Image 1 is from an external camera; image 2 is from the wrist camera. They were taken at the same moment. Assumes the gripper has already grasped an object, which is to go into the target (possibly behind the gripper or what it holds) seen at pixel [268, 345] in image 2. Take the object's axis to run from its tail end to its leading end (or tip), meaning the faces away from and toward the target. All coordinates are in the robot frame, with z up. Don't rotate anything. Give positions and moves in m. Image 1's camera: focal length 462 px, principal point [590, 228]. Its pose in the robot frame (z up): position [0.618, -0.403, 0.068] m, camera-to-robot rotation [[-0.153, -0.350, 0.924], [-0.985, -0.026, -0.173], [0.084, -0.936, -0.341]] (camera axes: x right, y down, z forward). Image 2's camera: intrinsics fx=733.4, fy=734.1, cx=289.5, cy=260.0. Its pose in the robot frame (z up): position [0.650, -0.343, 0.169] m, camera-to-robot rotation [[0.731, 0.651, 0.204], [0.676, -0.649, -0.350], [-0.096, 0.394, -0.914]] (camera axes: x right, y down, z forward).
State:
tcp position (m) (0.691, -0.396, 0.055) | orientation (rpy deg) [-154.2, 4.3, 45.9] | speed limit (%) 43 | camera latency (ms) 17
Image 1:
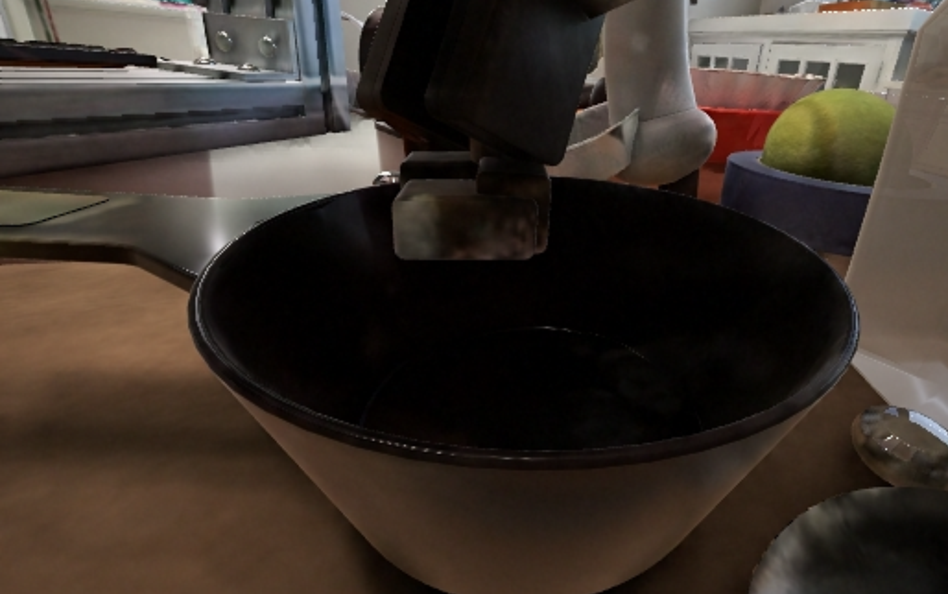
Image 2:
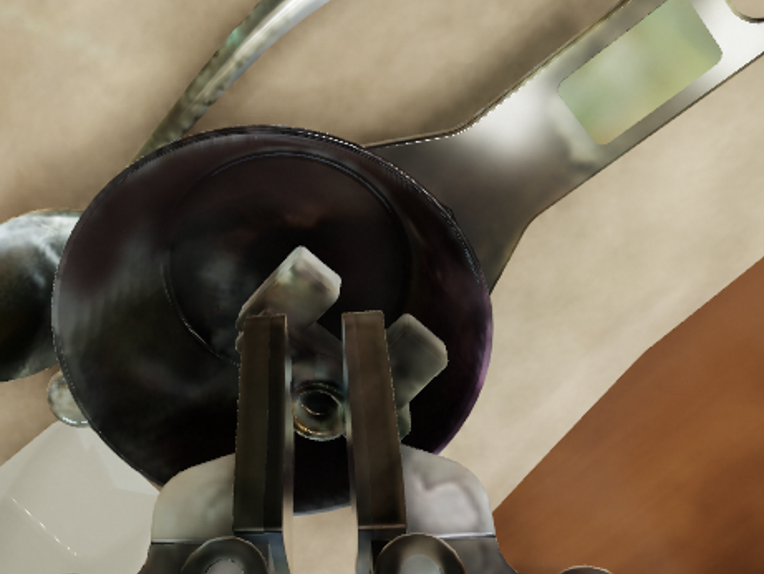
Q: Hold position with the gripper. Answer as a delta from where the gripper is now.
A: (0.000, 0.000, 0.000)
